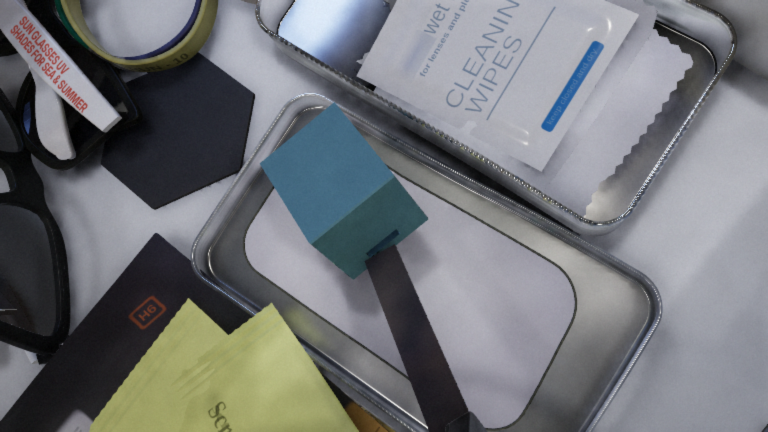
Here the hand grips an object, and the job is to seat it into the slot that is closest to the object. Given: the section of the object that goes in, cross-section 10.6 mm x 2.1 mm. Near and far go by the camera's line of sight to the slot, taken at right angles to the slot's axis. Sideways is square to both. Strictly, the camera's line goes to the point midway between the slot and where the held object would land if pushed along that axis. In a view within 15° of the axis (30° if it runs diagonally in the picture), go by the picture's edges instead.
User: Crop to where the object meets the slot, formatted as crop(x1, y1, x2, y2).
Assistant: crop(320, 190, 490, 360)
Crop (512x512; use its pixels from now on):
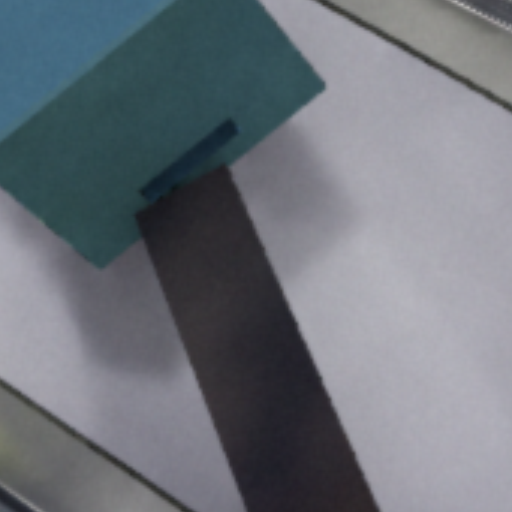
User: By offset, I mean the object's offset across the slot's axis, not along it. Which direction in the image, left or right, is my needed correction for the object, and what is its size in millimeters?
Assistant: Right, 2.4 mm
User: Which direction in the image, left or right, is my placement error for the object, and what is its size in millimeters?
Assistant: Left, 2.4 mm
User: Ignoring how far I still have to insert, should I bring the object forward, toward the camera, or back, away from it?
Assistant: I should bring it forward.
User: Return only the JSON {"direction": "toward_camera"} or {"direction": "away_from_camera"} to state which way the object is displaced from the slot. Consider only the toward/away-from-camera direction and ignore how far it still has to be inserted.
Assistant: {"direction": "away_from_camera"}
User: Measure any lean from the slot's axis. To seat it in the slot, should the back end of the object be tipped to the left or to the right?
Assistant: right
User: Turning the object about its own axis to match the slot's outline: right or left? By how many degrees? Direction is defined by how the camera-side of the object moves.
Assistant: Left, 7°
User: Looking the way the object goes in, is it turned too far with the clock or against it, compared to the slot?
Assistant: With it
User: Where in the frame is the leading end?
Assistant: [181, 191]
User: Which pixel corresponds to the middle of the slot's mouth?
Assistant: [190, 160]
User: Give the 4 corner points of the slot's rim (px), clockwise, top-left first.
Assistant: [137, 191], [229, 117], [241, 130], [151, 203]
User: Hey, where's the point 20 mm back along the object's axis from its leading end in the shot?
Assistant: [249, 351]
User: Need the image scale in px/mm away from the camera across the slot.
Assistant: 5.9
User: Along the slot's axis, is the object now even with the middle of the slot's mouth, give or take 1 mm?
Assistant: Yes
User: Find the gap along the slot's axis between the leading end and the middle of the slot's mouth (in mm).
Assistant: 0.4 mm
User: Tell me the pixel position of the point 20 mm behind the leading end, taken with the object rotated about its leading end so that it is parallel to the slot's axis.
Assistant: [283, 334]
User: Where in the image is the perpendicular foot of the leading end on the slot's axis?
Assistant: [191, 163]
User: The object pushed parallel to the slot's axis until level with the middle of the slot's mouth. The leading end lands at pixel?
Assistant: [179, 188]
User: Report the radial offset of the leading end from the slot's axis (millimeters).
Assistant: 3.8 mm
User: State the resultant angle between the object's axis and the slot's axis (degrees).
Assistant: 10°
